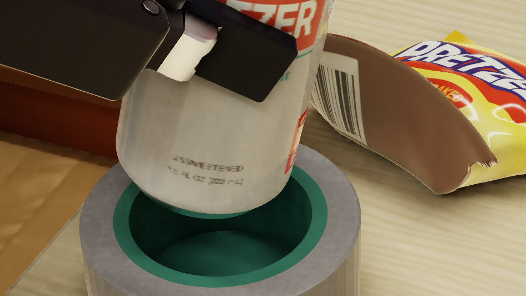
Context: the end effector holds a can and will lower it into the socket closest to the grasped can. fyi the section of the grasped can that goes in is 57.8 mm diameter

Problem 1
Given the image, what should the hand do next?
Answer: Swing the can's upper end 12.6° left, pivoting on its leading end. Shift the can 5.8 mm right and 5.1 mm closer to the camera. Then guide it straight in.
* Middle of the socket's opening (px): (220, 214)
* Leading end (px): (200, 173)
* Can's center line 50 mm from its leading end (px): (226, 49)
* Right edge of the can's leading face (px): (270, 180)
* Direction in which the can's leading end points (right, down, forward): [-0.22, 0.76, 0.62]
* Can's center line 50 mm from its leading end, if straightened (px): (190, 47)
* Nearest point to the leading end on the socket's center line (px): (218, 182)
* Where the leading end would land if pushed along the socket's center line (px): (202, 205)
